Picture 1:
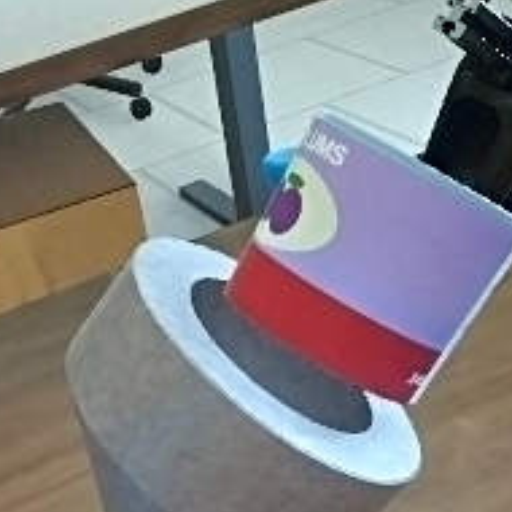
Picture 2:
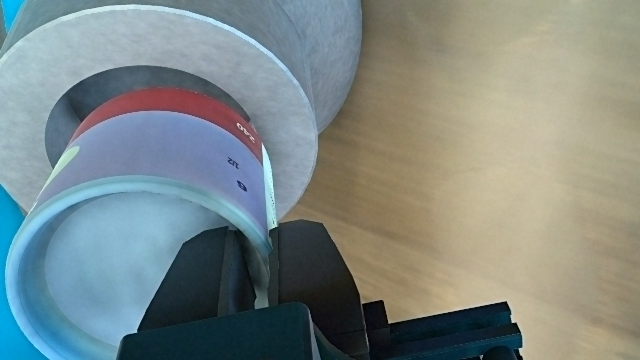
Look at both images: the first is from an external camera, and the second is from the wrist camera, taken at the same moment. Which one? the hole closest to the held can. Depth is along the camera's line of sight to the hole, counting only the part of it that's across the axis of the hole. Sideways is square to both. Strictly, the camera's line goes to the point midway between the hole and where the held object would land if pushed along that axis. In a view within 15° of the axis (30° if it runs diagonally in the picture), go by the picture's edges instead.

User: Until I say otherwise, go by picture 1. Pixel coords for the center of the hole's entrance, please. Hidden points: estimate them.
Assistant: (283, 353)
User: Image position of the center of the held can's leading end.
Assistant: (318, 346)
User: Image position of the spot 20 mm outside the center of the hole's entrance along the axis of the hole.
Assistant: (326, 300)
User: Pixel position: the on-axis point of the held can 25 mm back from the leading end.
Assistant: (365, 269)
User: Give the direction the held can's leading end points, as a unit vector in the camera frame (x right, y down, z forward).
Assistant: [-0.47, 0.82, 0.32]
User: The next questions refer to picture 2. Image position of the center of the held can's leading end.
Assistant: (170, 180)
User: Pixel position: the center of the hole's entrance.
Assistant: (154, 152)
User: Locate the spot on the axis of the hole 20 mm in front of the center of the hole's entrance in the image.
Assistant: (149, 197)
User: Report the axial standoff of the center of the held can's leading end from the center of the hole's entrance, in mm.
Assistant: 8
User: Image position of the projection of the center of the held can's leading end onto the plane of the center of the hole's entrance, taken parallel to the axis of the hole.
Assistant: (172, 162)
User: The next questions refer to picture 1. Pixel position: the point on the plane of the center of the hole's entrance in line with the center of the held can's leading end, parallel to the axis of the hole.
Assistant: (301, 367)
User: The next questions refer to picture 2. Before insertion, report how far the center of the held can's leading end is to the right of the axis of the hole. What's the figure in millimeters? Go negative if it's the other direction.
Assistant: 6
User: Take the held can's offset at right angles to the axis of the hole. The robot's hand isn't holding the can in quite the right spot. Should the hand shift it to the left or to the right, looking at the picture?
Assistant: It should shift it to the left.
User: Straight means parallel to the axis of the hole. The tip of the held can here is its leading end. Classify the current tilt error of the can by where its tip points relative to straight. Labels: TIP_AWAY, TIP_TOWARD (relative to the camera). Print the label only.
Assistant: TIP_AWAY
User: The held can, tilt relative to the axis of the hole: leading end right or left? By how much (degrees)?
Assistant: 3.3 degrees right
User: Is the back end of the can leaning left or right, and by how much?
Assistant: Left, 3.3°
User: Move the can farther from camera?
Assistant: No
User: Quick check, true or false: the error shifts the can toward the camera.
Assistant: False
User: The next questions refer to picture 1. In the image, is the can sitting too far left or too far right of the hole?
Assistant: Right
